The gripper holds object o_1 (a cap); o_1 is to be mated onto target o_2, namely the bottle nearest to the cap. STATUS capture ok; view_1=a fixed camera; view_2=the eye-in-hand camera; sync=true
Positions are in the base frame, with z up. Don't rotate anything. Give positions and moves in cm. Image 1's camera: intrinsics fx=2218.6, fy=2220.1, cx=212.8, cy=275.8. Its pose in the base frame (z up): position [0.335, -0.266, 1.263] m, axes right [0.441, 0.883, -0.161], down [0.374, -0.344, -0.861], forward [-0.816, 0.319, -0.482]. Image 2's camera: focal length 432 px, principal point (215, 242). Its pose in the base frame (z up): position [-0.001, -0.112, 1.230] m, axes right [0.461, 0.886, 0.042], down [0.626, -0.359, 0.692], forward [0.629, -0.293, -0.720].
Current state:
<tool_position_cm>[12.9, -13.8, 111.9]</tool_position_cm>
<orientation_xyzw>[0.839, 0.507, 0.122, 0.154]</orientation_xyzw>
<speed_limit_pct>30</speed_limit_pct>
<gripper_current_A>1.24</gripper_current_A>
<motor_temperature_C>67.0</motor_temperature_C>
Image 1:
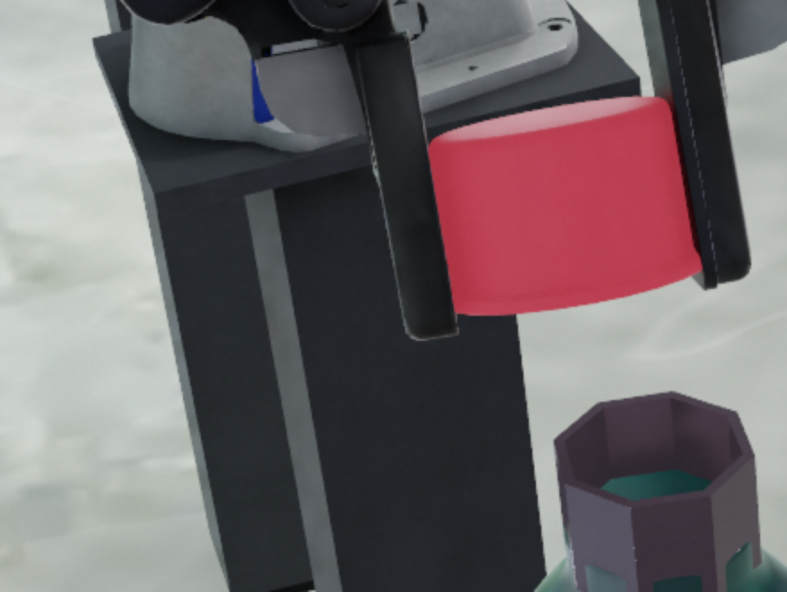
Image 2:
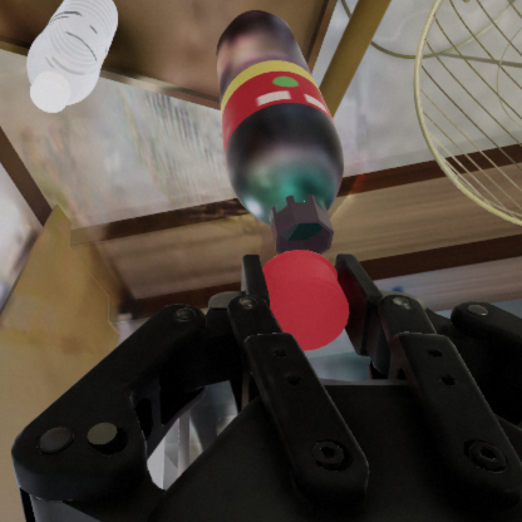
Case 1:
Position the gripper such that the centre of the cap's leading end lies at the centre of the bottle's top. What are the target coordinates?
[13.2, -13.1, 109.3]

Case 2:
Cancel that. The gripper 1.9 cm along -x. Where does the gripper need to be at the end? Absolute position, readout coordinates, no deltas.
[11.0, -13.8, 111.9]
